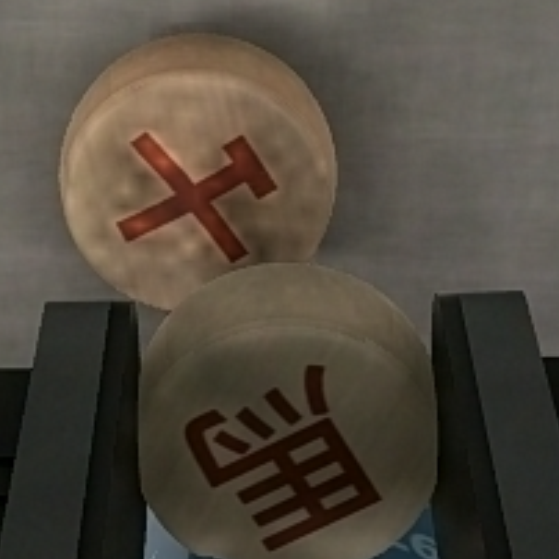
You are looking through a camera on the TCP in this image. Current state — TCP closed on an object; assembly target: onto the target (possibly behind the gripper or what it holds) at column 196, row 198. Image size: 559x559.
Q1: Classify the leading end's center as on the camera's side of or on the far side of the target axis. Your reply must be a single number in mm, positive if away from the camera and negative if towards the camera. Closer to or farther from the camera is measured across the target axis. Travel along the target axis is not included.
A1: +10

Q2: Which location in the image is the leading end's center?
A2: (285, 387)

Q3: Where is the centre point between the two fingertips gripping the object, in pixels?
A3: (288, 444)

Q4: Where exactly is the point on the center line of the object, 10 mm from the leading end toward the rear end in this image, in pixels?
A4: (287, 455)

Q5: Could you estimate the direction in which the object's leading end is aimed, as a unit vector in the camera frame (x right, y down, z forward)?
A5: [-0.01, -0.39, 0.92]

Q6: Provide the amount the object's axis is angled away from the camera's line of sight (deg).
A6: 32 deg

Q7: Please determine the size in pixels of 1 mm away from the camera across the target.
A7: 10.1

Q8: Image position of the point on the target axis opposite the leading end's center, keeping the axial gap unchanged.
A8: (191, 283)

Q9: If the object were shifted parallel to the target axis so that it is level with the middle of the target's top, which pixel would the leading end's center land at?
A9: (283, 295)
